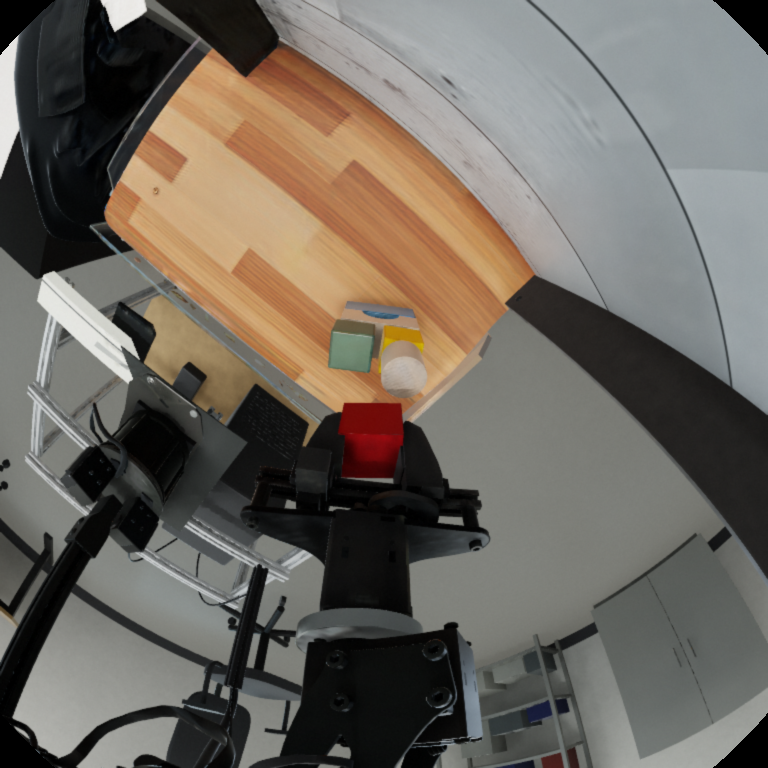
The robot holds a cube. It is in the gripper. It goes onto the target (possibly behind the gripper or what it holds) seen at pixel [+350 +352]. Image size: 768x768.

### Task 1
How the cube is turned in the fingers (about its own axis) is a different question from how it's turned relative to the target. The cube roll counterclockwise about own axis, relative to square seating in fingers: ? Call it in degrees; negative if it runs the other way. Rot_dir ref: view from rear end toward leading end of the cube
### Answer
8
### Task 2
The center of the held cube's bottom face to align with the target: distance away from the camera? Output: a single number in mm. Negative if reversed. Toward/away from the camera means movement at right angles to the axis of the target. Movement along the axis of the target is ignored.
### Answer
-16.0
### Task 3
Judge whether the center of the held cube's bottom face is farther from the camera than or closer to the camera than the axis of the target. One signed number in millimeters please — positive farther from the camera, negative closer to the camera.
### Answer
16.0
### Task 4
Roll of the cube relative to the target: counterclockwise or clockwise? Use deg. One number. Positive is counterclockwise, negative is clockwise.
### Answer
8
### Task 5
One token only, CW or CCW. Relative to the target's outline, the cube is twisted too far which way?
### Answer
CCW
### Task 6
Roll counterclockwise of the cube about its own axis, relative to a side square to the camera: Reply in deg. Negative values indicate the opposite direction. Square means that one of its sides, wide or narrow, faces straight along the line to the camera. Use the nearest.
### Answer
3
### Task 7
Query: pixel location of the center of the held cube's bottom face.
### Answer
(372, 424)
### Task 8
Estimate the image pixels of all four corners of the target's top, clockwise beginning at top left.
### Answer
(331, 330), (375, 336), (369, 374), (327, 368)
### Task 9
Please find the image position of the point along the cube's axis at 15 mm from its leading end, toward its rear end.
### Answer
(371, 440)
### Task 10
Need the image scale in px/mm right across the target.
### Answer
1.4
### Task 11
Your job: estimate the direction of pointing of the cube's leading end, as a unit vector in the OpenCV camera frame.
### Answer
[0.00, -0.46, 0.89]
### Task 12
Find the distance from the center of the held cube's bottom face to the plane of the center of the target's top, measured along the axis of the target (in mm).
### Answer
61.7
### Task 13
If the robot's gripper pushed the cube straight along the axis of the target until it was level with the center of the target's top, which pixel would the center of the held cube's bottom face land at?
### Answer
(374, 376)
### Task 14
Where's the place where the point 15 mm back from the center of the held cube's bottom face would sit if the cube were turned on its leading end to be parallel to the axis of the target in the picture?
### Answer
(372, 440)
